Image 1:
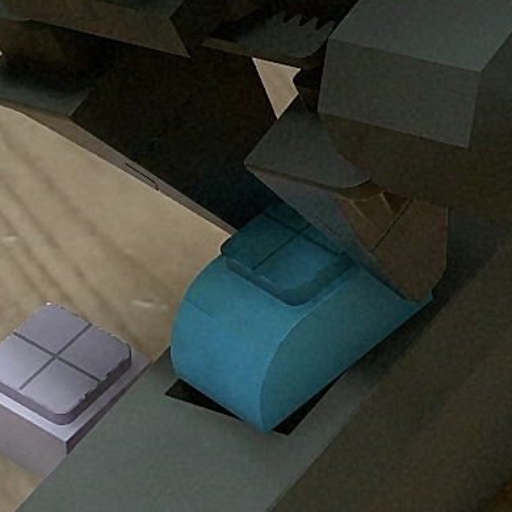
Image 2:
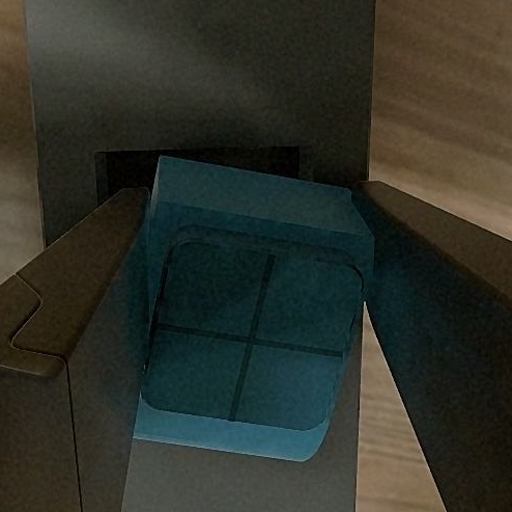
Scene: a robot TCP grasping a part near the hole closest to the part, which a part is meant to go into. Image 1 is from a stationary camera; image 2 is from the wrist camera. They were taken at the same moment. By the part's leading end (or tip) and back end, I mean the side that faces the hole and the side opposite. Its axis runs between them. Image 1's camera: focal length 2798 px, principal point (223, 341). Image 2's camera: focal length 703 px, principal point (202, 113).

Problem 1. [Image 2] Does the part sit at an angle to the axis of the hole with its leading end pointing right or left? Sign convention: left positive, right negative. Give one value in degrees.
1
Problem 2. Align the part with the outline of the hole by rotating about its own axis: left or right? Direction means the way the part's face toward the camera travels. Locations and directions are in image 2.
left
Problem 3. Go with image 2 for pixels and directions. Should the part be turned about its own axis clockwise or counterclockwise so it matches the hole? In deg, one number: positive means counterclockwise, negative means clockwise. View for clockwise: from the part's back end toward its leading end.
13
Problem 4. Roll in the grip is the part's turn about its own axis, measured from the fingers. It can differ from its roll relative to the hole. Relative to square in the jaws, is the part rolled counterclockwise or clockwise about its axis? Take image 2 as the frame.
clockwise
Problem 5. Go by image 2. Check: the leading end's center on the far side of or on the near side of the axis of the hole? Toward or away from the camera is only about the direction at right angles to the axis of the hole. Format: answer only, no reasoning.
far side
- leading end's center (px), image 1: (304, 337)
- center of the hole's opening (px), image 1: (298, 334)
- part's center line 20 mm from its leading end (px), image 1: (275, 268)
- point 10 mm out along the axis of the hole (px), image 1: (283, 299)
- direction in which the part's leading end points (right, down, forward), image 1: [0.31, 0.71, 0.63]
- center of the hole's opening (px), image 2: (207, 292)
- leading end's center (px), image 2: (225, 301)
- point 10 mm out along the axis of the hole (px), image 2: (208, 324)
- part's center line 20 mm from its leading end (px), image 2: (235, 374)
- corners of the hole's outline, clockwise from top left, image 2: (94, 151), (313, 145), (308, 418), (111, 424)
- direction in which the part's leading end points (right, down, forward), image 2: [-0.04, -0.26, 0.96]
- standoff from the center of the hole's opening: 1.0 mm
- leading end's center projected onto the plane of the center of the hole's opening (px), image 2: (225, 298)
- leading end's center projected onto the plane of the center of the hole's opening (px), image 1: (305, 341)
